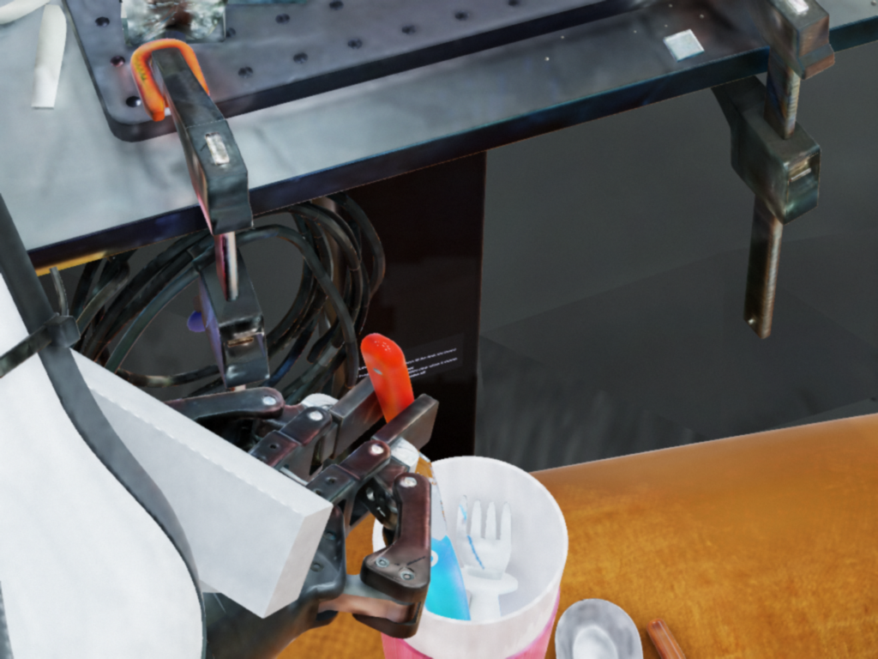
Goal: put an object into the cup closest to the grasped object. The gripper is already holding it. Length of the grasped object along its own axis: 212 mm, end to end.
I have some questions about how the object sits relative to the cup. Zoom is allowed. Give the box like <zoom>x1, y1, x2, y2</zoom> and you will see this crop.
<zoom>220, 269, 610, 659</zoom>
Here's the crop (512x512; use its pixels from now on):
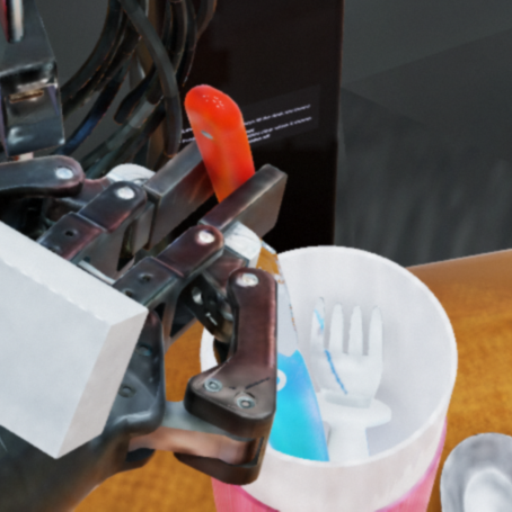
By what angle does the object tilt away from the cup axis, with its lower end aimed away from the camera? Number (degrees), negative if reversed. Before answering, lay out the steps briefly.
Lower end at (283, 354)
50 mm back along its center line: (268, 302)
If it were straight, that would be at (284, 275)
The difference has a component of 25.0 px closer to the camera
At about 2.57 px/mm, that's 25.0 / 2.57 = 9.7 mm
Its top leans asin(9.7 / 50) = 11° that way, so its lower end points farther from the camera
So: 11
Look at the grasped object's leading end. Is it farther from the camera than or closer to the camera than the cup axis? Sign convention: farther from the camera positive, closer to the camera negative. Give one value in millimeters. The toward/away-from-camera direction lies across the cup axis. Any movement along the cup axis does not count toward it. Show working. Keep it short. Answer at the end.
Lower end at (283, 354), cup at (329, 354)
Gap along the axis ≈ 7.7 mm
Pushed straight in, it lands at (283, 365)
Its miss has a component of 12.6 px closer to the camera
Scale that way ≈ 2.49 px/mm
Offset = 12.6 / 2.49 = 5.1 mm
So: -5.1
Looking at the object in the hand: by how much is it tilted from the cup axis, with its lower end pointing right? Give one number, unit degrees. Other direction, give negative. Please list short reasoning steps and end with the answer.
Lower end at (283, 354)
50 mm back along its center line: (268, 302)
If it were straight, that would be at (284, 275)
The difference has a component of 15.7 px left
At about 3.04 px/mm, that's 15.7 / 3.04 = 5.2 mm
Its top leans asin(5.2 / 50) = 6° that way, so its lower end points right
So: 6
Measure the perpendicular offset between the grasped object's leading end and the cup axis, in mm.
16.4
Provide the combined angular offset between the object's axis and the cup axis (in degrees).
13
